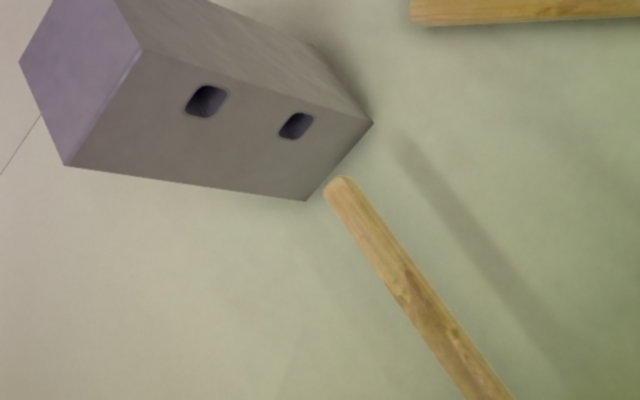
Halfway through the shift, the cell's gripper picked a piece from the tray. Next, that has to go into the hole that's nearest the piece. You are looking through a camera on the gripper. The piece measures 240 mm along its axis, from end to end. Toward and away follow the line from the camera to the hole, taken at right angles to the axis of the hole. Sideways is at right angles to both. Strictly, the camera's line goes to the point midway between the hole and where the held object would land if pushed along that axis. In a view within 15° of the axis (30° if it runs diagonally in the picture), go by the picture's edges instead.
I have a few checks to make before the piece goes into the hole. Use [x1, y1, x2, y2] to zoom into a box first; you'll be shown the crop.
[200, 30, 430, 260]
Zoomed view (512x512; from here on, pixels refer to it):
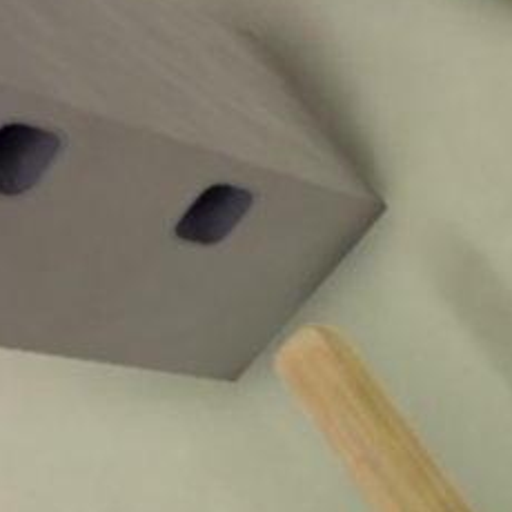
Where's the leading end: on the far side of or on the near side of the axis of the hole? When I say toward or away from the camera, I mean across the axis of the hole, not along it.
Near side
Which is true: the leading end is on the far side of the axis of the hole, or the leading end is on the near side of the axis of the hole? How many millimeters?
Near side, 8.0 mm
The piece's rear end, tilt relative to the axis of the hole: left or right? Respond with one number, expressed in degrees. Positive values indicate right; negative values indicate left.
1
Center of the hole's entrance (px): (214, 214)
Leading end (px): (300, 340)
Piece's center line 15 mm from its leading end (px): (373, 442)
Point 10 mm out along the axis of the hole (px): (253, 270)
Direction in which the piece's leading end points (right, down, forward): [-0.51, -0.73, 0.45]
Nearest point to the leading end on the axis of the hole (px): (321, 368)
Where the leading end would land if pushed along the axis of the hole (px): (191, 183)
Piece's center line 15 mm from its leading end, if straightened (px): (370, 441)
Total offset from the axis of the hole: 8.0 mm
